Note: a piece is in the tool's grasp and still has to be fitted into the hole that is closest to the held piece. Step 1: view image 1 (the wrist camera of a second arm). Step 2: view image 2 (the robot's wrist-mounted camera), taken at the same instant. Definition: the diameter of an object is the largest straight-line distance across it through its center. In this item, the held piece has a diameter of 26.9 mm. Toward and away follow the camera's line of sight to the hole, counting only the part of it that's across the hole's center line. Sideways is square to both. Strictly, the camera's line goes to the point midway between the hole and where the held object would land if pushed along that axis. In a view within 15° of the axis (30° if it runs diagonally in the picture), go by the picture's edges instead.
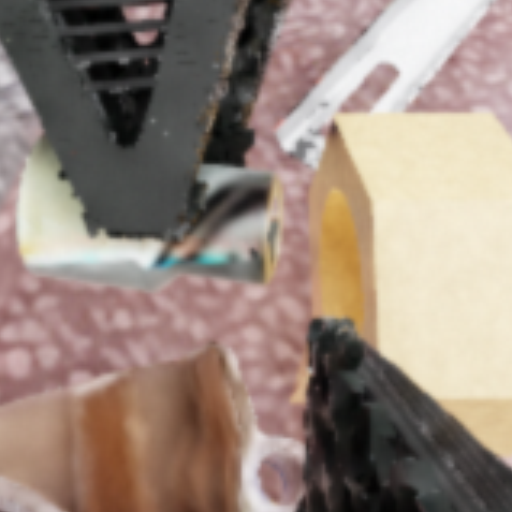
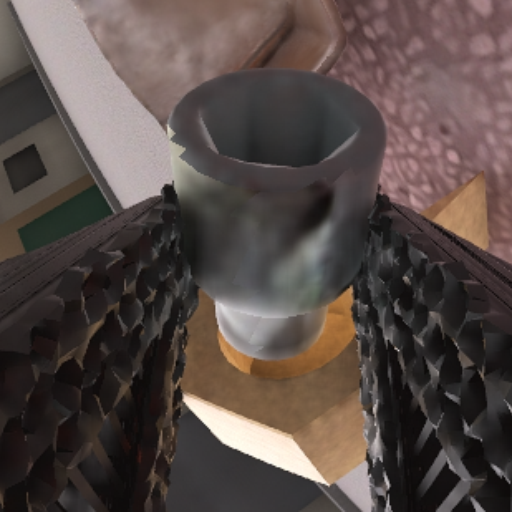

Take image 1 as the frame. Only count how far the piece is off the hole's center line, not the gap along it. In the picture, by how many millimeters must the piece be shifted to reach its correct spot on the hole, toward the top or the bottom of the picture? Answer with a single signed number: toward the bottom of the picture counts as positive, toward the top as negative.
+9 mm
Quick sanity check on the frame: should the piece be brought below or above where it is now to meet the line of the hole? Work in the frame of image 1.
Below
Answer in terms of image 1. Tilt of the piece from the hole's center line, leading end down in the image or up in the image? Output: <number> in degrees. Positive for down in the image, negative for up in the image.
+7
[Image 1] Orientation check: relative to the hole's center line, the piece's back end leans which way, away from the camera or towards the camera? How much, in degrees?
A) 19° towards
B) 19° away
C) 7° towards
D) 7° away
B
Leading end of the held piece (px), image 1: (273, 228)
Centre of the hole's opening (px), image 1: (339, 281)
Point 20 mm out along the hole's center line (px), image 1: (222, 282)
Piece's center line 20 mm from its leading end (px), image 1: (162, 214)
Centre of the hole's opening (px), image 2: (288, 315)
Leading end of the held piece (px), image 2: (271, 316)
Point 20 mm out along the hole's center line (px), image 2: (256, 248)
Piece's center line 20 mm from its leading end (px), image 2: (273, 242)
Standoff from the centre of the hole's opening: 11 mm
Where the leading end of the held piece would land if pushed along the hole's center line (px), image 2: (289, 349)
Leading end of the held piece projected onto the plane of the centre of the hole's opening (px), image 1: (337, 228)
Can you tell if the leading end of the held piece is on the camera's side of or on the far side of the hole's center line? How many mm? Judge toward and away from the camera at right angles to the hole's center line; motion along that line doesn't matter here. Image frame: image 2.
8 mm to the camera's side
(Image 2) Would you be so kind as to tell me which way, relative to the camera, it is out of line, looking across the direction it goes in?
Toward the camera
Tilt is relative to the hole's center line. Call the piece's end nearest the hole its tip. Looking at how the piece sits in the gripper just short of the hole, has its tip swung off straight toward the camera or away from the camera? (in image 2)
Its tip has swung 12° away from the camera.
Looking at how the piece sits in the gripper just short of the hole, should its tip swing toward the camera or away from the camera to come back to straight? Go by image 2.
Its tip should swing 12° toward the camera.
